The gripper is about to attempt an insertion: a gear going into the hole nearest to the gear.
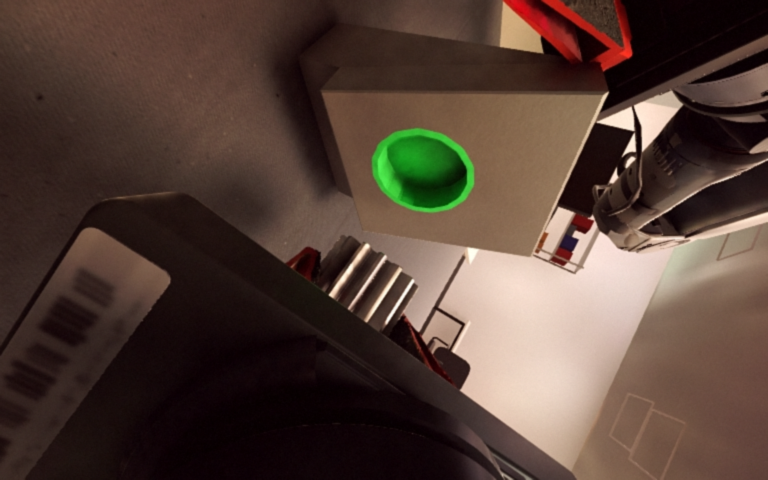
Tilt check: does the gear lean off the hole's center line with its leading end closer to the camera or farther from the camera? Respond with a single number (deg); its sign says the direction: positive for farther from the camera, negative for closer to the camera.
-18
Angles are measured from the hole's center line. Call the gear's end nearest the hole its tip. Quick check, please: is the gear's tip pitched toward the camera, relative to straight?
Yes
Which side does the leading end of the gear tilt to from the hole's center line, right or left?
Right
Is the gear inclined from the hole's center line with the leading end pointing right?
Yes
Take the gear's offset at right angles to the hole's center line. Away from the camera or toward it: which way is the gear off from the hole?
away
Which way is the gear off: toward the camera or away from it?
Away from the camera, 20.1 mm.
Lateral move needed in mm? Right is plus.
4.4 mm
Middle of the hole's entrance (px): (420, 176)
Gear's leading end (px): (379, 263)
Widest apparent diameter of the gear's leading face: 93 px
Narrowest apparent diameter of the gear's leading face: 18 px
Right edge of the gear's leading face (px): (418, 289)
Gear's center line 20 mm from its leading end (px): (353, 300)
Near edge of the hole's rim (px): (435, 138)
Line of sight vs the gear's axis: 79 degrees
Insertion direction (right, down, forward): [0.30, -0.77, 0.56]
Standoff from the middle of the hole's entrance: 0.0414 m
